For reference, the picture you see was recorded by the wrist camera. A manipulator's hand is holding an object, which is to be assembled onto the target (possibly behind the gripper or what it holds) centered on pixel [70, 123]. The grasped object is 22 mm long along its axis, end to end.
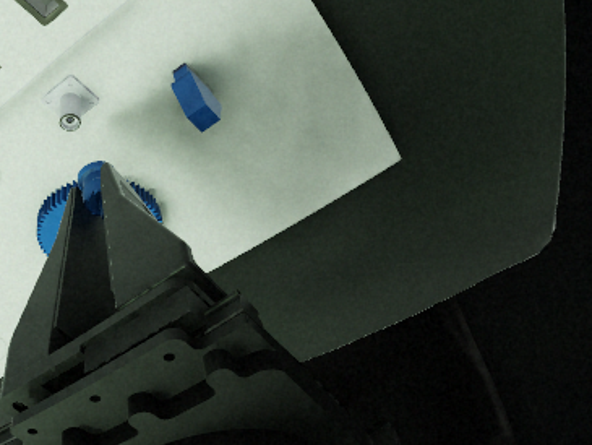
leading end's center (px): (96, 175)
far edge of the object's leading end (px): (96, 190)
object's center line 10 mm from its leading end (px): (101, 193)
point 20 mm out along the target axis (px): (70, 157)
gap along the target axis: 20 mm
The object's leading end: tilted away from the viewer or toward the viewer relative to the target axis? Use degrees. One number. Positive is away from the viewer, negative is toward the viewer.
2.7
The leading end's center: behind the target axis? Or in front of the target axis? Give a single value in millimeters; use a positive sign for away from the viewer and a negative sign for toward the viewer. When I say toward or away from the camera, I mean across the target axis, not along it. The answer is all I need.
10
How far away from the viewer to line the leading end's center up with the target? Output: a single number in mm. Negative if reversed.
-10
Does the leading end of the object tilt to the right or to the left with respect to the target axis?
left
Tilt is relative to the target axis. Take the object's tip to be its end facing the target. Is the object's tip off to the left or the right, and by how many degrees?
The left, 7.2°
